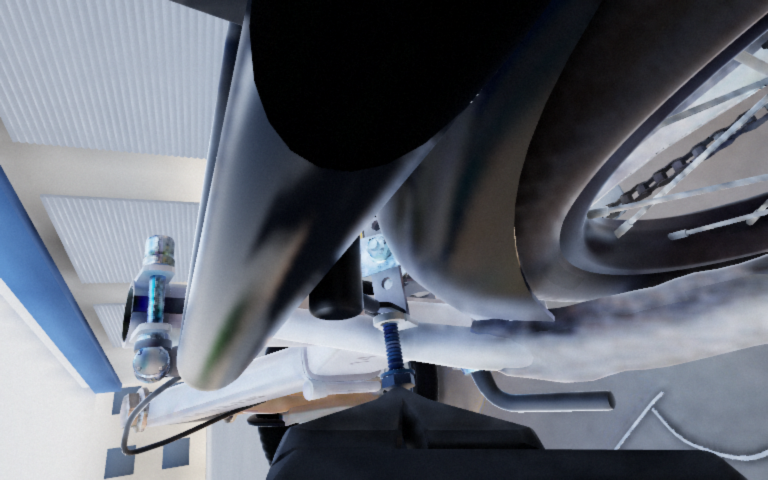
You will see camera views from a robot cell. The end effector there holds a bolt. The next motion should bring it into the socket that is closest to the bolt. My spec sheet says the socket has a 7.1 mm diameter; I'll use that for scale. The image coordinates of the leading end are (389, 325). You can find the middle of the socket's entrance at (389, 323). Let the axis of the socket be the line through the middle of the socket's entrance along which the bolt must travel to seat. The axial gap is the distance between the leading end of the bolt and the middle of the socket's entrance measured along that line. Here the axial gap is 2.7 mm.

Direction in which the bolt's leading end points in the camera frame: [-0.14, -0.85, 0.51]
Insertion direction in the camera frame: [-0.14, -0.89, 0.44]
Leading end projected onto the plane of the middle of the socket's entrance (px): (388, 318)
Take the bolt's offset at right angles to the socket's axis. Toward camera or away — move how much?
7.4 mm away from the camera.
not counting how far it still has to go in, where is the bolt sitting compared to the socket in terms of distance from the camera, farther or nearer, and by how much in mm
nearer, 7.4 mm
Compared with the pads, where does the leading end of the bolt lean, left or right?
Left
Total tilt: 4.3 deg
